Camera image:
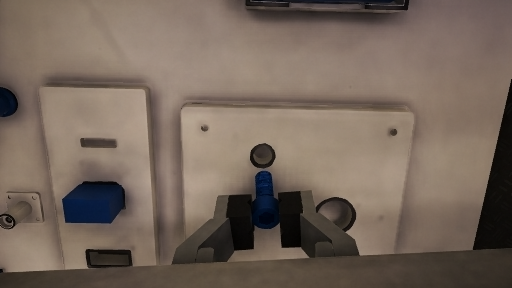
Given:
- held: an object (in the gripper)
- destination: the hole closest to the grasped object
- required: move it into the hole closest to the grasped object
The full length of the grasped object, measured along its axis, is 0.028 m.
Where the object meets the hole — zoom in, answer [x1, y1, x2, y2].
[220, 130, 320, 230]
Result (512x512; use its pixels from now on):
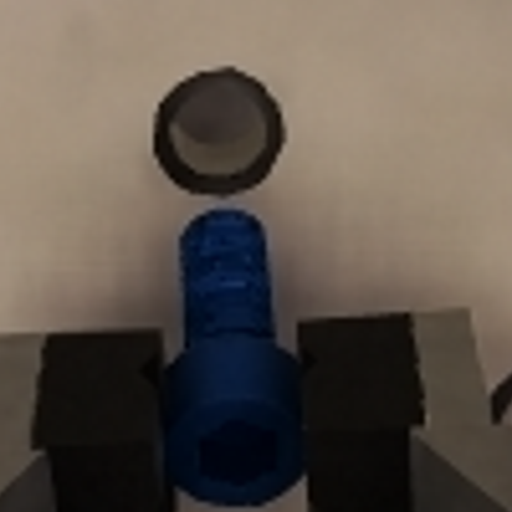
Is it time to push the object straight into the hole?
No. Tilt the object's rear end 16.6° to the near side, pivoting on its leading end. Move the object 9.8 mm to the near side. Then push it straight in.
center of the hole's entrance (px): x=218, y=133
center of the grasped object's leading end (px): x=223, y=241
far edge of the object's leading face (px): x=225, y=274
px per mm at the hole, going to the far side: 10.0
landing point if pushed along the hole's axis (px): x=222, y=230
